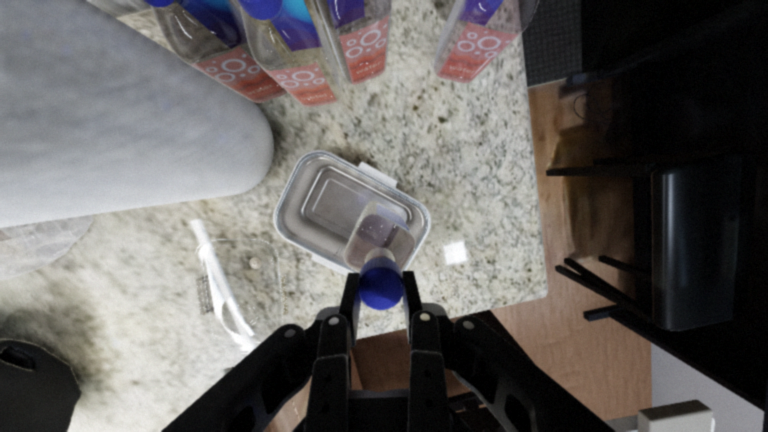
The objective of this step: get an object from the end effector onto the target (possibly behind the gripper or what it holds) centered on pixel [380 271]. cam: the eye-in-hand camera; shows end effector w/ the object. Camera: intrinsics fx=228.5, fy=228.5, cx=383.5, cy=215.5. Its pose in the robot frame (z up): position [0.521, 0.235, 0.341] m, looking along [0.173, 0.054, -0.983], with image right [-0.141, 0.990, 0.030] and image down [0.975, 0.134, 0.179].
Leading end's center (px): (380,278)
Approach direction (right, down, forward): [-0.03, -0.18, 0.98]
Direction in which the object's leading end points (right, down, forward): [-0.02, -0.18, 0.98]
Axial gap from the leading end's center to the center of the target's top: 16 mm
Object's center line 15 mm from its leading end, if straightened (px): (381,288)
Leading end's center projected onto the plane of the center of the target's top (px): (380,268)
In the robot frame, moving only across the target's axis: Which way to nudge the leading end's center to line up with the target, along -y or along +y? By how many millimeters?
0 mm
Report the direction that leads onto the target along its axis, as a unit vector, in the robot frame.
[0.00, 0.00, -1.00]
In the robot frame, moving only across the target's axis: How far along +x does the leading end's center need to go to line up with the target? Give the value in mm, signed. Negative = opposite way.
+2
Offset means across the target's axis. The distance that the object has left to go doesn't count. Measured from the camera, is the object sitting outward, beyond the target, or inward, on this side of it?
Inward
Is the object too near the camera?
Yes
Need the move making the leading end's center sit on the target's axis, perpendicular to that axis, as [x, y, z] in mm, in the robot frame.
[2.1, 0.1, 0.0]
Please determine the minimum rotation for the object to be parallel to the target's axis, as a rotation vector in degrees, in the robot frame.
[-1, 0, 0]
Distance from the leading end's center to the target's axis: 2 mm
